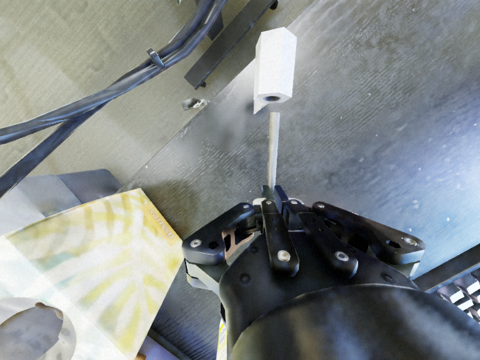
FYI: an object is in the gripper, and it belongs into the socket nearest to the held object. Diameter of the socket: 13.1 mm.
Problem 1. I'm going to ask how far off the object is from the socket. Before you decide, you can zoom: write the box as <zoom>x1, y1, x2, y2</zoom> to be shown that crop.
<zoom>230, 70, 330, 170</zoom>
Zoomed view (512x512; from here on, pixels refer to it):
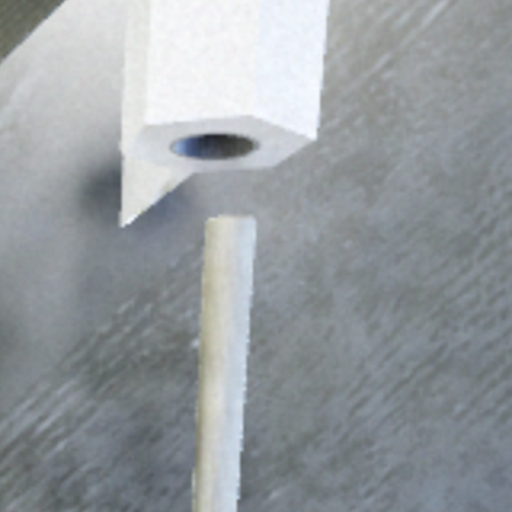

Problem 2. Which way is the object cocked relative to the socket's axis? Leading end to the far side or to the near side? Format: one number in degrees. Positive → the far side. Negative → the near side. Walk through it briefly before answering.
If it were straight, the object would be seen about 78° from end-on
It's seen about 87° from end-on
Its rear end leans 87 - 78 = 9° to the far side, so its leading end points to the near side
So: -9

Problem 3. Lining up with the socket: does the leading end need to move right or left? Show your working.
Leading end at [230, 217], socket at [214, 147]
Gap along the axis ≈ 10.2 mm
Pushed straight in, it lands at [235, 154]
Its miss has a component of 21.5 px right
Scale that way ≈ 6.0 px/mm
Offset = 21.5 / 6.0 = 3.6 mm
So: Left

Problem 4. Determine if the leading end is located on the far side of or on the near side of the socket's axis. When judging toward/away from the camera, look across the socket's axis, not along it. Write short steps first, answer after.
Leading end at [230, 217], socket at [214, 147]
Gap along the axis ≈ 10.2 mm
Pushed straight in, it lands at [235, 154]
Its miss has a component of 8.3 px to the far side
Scale that way ≈ 1.81 px/mm
Offset = 8.3 / 1.81 = 4.6 mm
So: Far side

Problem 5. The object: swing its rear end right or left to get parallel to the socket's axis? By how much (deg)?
1° left
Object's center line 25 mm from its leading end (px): [222, 363]
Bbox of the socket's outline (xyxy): [175, 134, 254, 158]
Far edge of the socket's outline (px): [213, 158]
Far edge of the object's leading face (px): [230, 218]
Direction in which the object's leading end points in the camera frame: [-0.01, -0.94, -0.35]
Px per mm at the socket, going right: 6.1
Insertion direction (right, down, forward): [0.03, -0.98, -0.19]
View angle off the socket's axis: 74°
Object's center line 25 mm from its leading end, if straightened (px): [220, 364]
